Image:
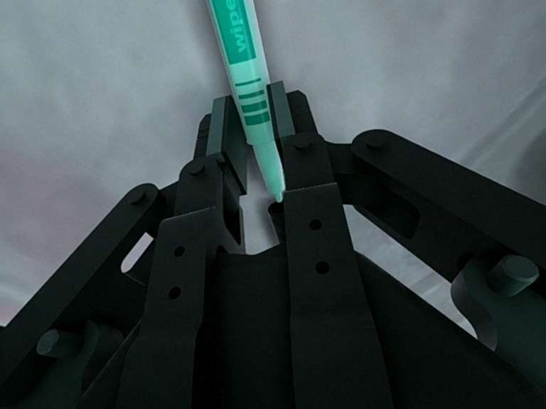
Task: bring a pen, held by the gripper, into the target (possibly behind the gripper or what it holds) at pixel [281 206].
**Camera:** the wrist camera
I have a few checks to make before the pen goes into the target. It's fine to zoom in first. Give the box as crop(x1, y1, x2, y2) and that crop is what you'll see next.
crop(240, 130, 340, 230)
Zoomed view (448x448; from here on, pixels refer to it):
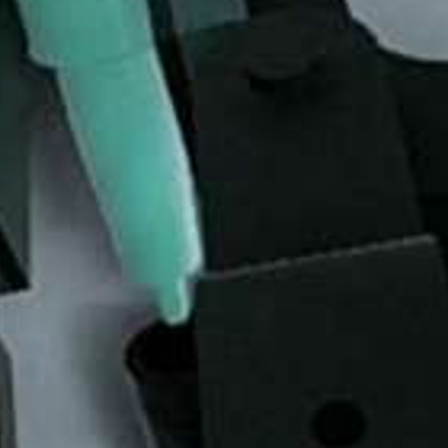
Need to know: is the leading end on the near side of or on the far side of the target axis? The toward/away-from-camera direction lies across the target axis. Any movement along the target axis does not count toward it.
Near side
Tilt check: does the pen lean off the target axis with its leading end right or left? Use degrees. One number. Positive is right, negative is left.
0
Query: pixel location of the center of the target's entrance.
(185, 344)
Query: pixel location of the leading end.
(176, 320)
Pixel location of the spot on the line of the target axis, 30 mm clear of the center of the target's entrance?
(130, 128)
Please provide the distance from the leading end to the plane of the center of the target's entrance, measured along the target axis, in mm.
5.1 mm
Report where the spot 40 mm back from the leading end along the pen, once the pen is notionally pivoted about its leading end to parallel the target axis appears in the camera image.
(96, 4)
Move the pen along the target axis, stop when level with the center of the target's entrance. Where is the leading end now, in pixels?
(185, 354)
